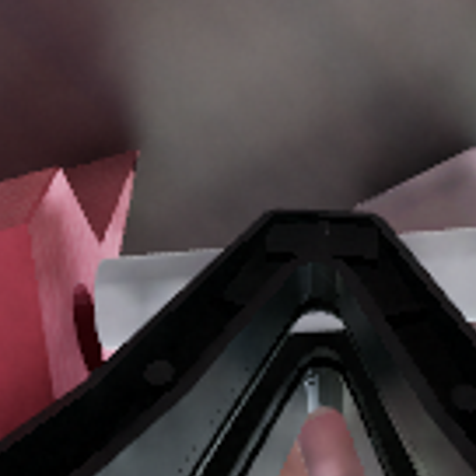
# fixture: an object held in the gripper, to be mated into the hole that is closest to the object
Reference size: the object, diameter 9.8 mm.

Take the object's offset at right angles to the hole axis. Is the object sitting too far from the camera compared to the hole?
No
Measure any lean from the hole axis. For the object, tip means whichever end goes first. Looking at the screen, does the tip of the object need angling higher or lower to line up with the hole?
Lower
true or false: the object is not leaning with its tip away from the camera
true
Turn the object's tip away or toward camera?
away
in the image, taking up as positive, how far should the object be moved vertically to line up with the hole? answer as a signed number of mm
-2.5 mm
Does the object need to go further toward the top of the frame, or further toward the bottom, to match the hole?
Further toward the bottom
